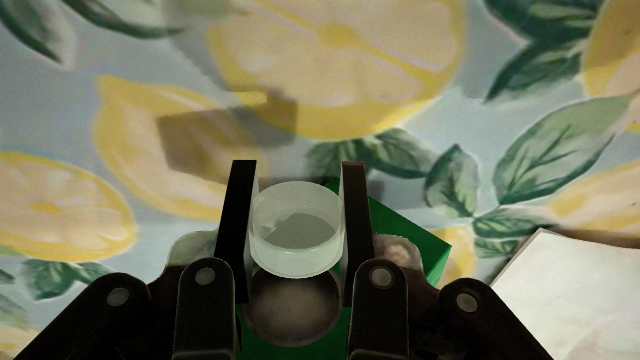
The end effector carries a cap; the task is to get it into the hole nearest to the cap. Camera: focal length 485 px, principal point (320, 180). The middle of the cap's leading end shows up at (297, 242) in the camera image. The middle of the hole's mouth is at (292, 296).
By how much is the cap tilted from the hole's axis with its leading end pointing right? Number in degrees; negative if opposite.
-1

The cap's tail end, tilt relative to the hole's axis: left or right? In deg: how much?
right, 1 degree

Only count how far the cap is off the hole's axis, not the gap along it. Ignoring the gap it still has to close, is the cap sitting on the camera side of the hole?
No

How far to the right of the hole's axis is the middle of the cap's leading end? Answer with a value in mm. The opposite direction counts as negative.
+2.1

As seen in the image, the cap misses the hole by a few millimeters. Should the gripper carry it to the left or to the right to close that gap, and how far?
To the left, 2.1 mm

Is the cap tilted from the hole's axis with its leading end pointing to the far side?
no

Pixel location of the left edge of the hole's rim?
(244, 298)

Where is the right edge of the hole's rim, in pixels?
(339, 294)

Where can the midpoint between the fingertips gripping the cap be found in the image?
(298, 184)

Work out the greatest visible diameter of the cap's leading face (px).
97 px

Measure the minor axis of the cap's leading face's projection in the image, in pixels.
71 px

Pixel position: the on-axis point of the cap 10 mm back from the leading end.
(296, 217)

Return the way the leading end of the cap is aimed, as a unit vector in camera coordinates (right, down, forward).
[-0.02, 0.77, 0.64]

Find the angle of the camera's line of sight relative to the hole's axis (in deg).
30 degrees

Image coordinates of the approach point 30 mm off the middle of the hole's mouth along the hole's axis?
(289, 242)

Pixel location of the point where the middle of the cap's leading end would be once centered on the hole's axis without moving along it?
(290, 247)

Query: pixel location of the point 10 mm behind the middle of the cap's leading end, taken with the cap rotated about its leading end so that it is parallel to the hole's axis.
(296, 220)

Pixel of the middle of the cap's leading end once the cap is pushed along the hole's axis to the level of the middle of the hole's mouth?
(298, 291)
